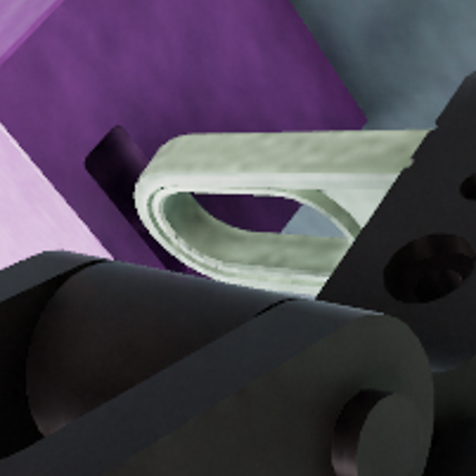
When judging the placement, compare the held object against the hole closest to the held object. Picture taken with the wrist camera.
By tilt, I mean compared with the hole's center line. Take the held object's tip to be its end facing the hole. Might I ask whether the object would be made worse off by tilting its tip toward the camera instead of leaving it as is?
Yes
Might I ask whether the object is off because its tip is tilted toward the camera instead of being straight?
Yes
